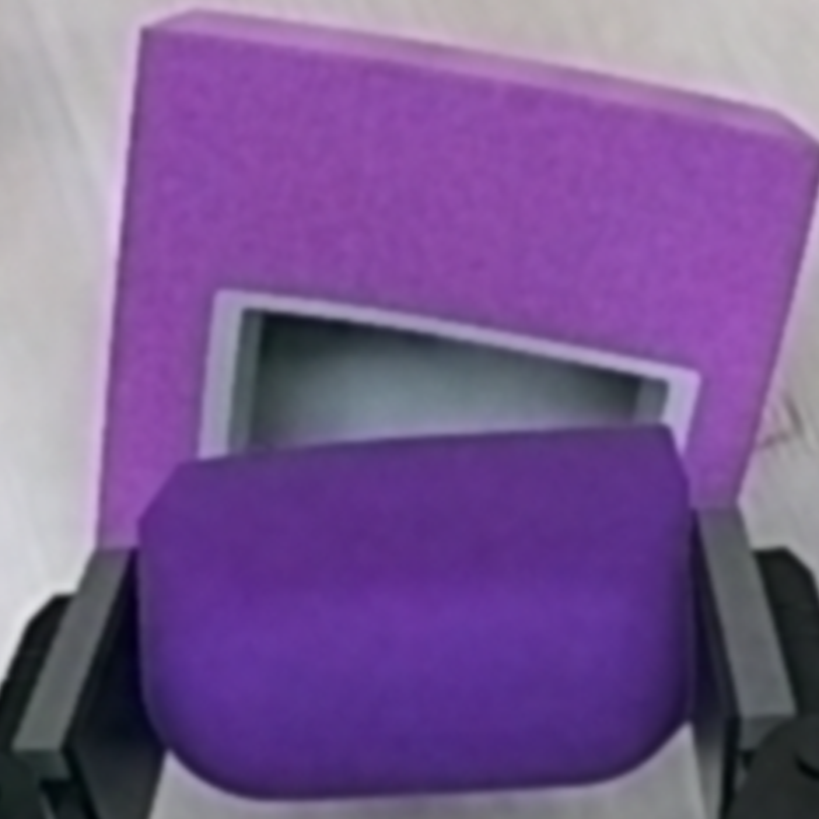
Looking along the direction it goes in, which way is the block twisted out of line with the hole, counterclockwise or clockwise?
It's twisted 15.3° counterclockwise out of line.
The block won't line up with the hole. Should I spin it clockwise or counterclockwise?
Spin it 15.3° clockwise.
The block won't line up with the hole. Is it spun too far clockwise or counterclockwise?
It's spun 15.3° too far counterclockwise.
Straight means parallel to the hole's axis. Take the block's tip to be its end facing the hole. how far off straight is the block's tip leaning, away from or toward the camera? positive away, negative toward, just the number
+2.4°
